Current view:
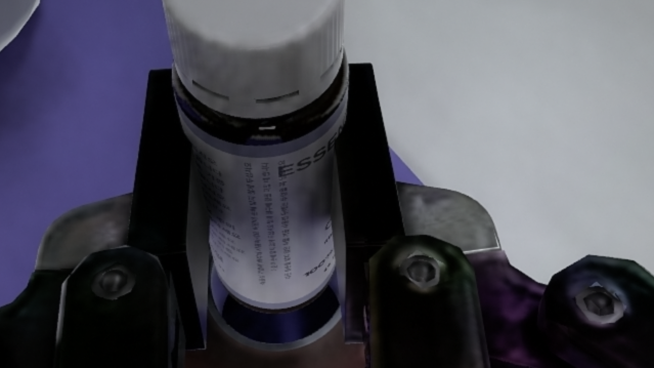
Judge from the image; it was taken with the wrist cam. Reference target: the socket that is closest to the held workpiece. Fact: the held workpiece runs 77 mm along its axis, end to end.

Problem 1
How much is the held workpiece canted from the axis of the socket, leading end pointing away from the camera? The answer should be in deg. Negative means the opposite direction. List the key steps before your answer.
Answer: Leading end at (276, 259)
50 mm back along its center line: (263, 110)
If it were straight, that would be at (263, 113)
The difference has a component of 3.0 px further from the camera
At about 5.83 px/mm, that's 3.0 / 5.83 = 0.5 mm
Its top leans asin(0.5 / 50) = 1° that way, so its leading end points nearer to the camera
=> -1
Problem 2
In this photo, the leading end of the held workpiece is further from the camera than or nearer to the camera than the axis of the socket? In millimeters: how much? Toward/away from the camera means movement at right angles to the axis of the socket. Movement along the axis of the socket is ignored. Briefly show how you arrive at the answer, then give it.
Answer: Leading end at (276, 259), socket at (279, 276)
Gap along the axis ≈ 1.5 mm
Pushed straight in, it lands at (276, 263)
Its miss has a component of 13.8 px further from the camera
Scale that way ≈ 4.72 px/mm
Offset = 13.8 / 4.72 = 2.9 mm
=> further, 2.9 mm
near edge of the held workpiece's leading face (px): (280, 316)
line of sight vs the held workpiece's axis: 25°
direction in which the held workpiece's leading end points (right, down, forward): [0.02, 0.50, 0.87]
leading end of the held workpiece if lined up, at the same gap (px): (278, 273)
